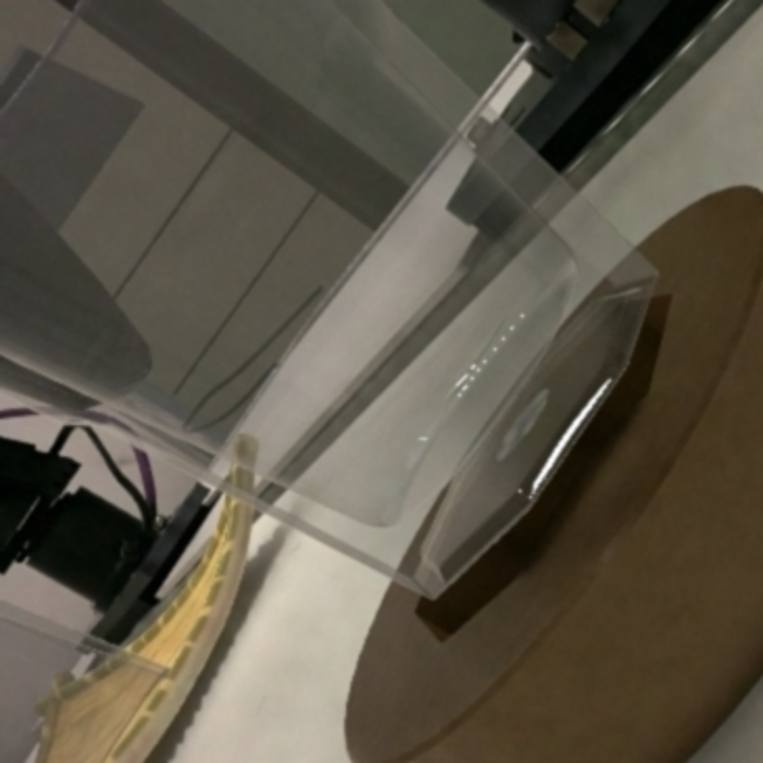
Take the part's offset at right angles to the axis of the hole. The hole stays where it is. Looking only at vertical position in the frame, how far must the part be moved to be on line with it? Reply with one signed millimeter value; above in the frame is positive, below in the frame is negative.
-2.4 mm
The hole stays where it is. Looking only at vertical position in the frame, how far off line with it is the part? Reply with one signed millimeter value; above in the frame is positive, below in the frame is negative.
+2.4 mm
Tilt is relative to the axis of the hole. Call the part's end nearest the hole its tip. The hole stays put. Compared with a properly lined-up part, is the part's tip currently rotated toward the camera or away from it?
The tip is rotated 2° toward the camera.
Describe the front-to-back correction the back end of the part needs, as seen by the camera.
Leaning toward the camera
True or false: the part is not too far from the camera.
True
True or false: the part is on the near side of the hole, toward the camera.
True
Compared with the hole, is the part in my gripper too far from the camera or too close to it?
It's too close to the camera.
